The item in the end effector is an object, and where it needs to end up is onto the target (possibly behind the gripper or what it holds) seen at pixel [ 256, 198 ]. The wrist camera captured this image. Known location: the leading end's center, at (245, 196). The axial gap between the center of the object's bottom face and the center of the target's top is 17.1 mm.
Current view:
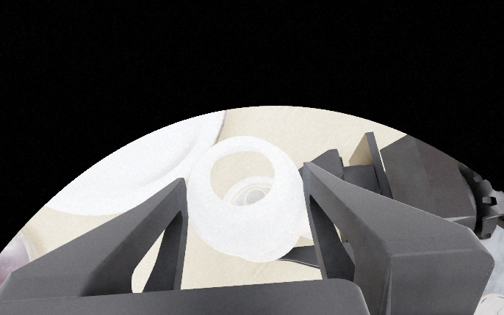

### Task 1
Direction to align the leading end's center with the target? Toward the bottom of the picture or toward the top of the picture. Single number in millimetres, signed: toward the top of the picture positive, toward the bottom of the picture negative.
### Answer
3
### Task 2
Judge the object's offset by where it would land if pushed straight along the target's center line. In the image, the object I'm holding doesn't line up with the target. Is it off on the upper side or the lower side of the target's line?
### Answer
lower
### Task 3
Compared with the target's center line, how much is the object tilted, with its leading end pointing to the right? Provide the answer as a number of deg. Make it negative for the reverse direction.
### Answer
2
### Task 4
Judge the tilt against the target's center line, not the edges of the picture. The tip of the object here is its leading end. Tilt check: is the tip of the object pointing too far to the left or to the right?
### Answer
right
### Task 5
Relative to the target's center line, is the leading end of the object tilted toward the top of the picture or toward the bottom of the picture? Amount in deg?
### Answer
8° down
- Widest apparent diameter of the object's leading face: 117 px
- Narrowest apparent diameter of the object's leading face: 110 px
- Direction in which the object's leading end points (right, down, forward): [0.05, 0.51, 0.86]
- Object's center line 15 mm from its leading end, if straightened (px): (244, 188)
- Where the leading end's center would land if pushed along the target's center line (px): (246, 204)
